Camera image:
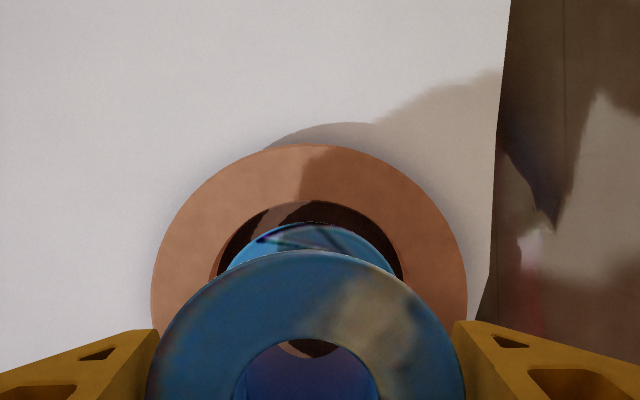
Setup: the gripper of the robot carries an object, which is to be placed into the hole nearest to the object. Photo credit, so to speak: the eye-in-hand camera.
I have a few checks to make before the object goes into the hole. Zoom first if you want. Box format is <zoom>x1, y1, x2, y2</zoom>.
<zoom>140, 70, 470, 400</zoom>
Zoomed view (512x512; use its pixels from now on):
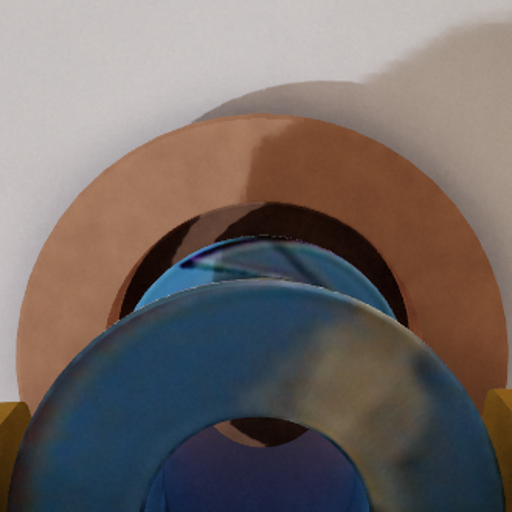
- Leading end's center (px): [263, 382]
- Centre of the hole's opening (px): [263, 361]
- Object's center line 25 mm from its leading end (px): [261, 427]
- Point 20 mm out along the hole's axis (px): [263, 396]
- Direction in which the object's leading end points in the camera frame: [-0.01, -0.03, 1.00]
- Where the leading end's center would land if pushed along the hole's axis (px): [263, 378]
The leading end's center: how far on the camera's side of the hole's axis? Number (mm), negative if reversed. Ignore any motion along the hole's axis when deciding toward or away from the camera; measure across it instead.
-3.3
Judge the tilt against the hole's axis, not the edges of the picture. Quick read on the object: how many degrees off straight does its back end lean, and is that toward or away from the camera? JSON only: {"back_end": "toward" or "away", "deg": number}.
{"back_end": "toward", "deg": 2}
